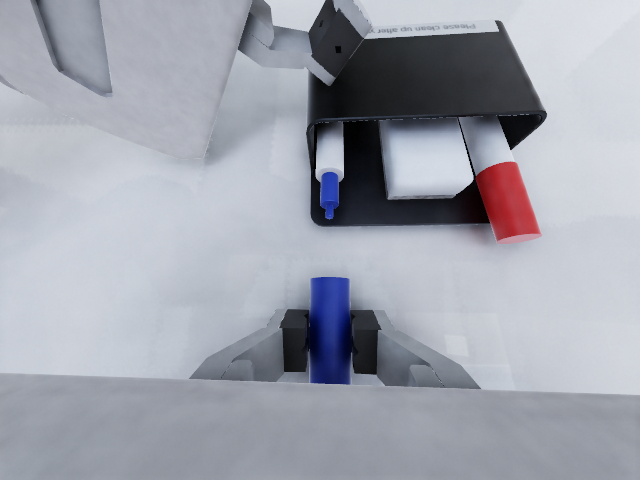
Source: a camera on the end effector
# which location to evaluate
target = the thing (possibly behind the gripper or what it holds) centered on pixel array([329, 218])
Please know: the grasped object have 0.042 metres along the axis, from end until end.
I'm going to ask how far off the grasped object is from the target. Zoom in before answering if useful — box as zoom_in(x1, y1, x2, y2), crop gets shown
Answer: zoom_in(220, 140, 450, 370)
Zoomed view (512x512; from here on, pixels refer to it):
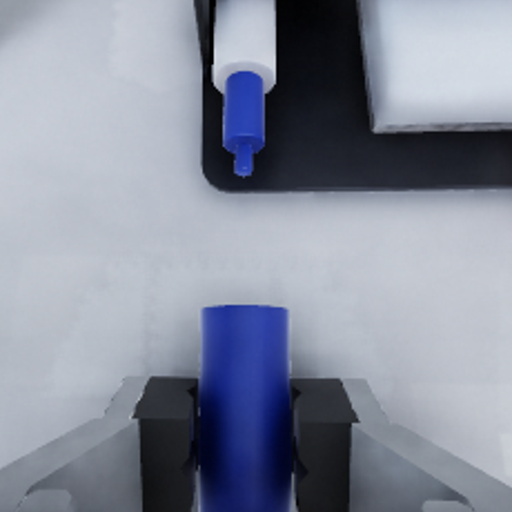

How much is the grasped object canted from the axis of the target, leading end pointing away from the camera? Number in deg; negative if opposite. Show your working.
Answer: If it were straight, the grasped object would be seen about 84° from end-on
It's seen about 84° from end-on
Its back end leans 84 - 84 = 0°
Answer: 0

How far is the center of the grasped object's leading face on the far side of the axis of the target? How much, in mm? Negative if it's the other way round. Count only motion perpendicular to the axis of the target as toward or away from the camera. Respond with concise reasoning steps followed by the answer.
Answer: Leading end at (244, 310), target at (243, 173)
Gap along the axis ≈ 35.5 mm
Pushed straight on, it lands at (243, 158)
Its miss has a component of 15.0 px nearer to the camera
Scale that way ≈ 1.74 px/mm
Offset = 15.0 / 1.74 = 8.6 mm
Answer: -8.6

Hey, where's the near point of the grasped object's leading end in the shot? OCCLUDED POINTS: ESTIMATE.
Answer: (244, 304)

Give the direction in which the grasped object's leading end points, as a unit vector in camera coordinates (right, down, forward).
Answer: [0.01, -0.95, 0.31]
